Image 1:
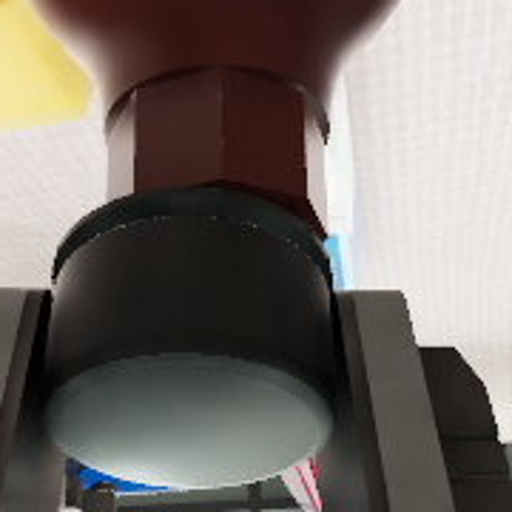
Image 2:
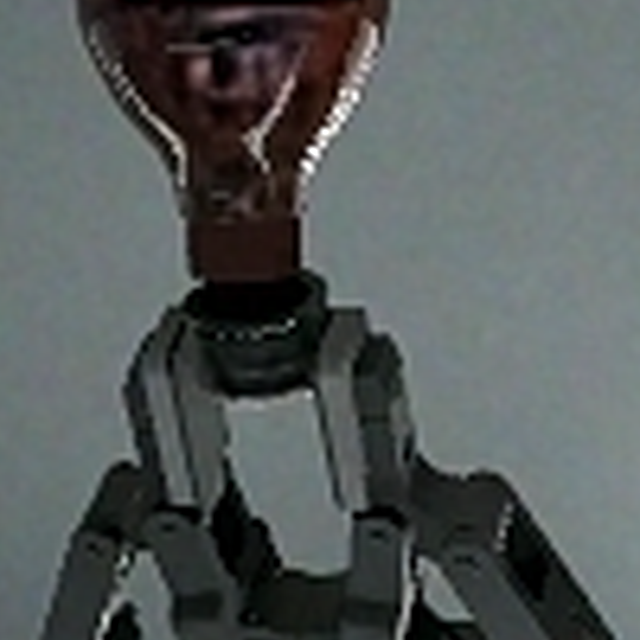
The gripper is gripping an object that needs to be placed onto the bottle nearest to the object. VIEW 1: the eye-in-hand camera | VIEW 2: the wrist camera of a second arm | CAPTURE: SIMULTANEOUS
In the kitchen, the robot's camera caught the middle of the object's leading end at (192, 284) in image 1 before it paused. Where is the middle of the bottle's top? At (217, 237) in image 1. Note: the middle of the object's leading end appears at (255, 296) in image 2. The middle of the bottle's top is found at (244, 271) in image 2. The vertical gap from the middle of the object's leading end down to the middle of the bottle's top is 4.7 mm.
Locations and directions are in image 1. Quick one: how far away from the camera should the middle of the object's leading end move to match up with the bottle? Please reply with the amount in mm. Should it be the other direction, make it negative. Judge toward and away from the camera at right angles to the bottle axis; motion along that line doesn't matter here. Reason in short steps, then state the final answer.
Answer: Image 1: leading end at (192, 284), bottle at (217, 237)
Image 2: leading end at (255, 296), bottle at (244, 271)
Let g be the gap along the axis, d the offset away from image 1's camera, and s the offset to the right in image 1
s ≈ -2.7 mm
In image 1 it looks 5.0 mm out along the axis: 0.89 g + 0.45 d + 0.01 s = 5.0
In image 2 it looks 2.0 mm across the axis (right is positive): -0.32 d - 0.95 s = 2.0
Solving: g = 4.8 mm, d = 1.8 mm
Answer: -1.8
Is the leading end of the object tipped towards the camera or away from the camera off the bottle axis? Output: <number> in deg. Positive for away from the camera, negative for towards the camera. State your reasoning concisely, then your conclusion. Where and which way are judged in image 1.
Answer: If it were straight, the object would be seen about 66° from end-on
It's seen about 53° from end-on
Its rear end leans 66 - 53 = 13° towards the camera, so its leading end points away from the camera
Answer: 13
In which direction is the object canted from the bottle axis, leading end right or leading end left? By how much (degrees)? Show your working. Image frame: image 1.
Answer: Leading end at (192, 284)
10 mm back along its center line: (190, 364)
If it were straight, that would be at (193, 373)
The difference has a component of 2.1 px left
At about 9.79 px/mm, that's 2.1 / 9.79 = 0.2 mm
Its rear end leans asin(0.2 / 10) = 1° that way, so its leading end points right
Answer: right, 1°
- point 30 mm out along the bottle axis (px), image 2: (250, 415)
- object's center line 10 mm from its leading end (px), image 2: (261, 341)
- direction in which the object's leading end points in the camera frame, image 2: [-0.07, -0.92, -0.38]
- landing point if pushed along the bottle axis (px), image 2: (254, 273)
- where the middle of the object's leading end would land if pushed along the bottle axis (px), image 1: (192, 245)
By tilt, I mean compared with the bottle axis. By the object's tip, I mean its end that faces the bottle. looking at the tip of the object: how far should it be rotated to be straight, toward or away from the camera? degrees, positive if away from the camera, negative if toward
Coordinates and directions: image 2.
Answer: +12°
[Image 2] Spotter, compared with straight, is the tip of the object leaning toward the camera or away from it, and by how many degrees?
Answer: Toward the camera, 12°
